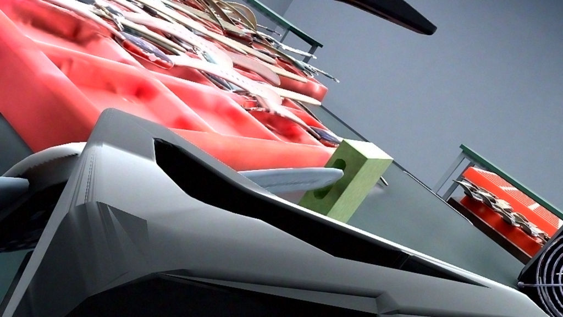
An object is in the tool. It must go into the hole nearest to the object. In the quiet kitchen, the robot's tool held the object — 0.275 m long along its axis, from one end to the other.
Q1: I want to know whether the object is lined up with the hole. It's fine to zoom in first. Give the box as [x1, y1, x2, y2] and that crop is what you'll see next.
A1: [270, 110, 390, 230]
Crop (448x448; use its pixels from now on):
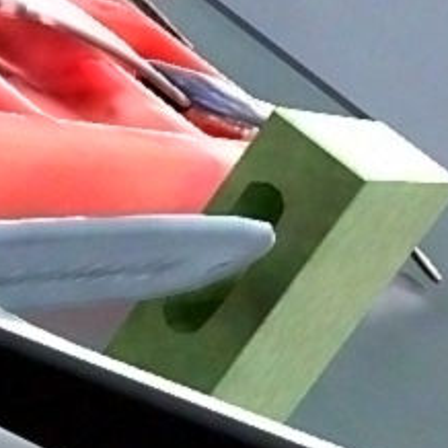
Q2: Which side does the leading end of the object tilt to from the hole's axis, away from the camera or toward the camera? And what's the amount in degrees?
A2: 0°
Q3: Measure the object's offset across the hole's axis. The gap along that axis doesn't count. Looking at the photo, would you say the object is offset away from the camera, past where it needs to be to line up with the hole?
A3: No
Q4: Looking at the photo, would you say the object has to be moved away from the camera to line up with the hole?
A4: Yes
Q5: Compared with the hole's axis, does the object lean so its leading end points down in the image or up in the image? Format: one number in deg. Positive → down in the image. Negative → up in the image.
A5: +1
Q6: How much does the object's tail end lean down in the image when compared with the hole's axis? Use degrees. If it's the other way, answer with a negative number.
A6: -1
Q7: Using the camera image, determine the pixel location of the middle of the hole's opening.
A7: (224,260)
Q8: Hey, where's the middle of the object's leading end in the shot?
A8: (241,259)
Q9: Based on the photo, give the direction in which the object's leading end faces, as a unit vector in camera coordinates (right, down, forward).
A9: [0.45, 0.02, 0.89]
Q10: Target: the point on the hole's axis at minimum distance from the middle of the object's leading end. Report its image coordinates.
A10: (218,260)
